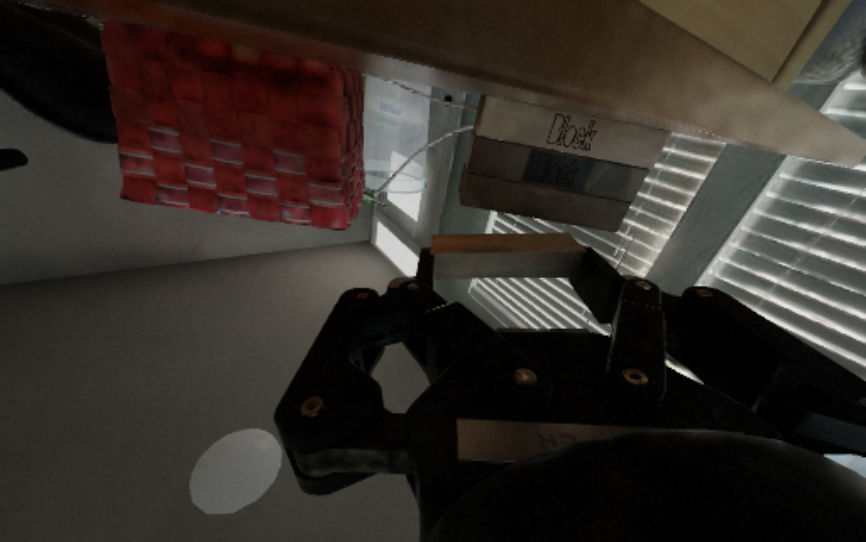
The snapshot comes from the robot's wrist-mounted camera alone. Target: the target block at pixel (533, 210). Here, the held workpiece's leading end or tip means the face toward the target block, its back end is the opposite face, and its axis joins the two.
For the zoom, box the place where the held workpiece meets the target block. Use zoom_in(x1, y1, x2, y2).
zoom_in(350, 40, 700, 390)
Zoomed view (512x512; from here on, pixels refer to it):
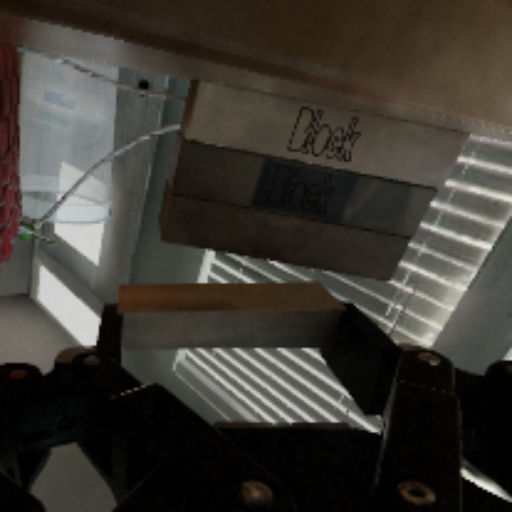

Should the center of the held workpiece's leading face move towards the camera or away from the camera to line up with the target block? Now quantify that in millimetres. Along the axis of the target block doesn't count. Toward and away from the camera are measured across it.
Can't tell exactly from this view: probably between 2.0 mm towards and 11.0 mm away. I'd look again from closer, or from another side.

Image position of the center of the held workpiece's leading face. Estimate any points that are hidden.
[224, 295]

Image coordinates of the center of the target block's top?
[267, 249]

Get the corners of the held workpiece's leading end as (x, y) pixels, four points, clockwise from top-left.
[118, 284], [320, 281], [347, 308], [116, 311]

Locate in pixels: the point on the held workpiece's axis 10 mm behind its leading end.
[222, 321]

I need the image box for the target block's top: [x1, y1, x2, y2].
[157, 219, 391, 283]

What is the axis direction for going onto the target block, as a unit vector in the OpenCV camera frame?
[0.17, -0.85, -0.50]

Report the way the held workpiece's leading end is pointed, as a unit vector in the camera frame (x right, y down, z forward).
[-0.02, -0.88, -0.47]

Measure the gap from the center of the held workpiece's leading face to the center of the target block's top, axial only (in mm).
17.6 mm

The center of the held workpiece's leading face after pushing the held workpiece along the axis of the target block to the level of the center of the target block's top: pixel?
[239, 247]

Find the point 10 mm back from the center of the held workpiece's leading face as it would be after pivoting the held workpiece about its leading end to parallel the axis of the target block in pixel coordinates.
[216, 320]
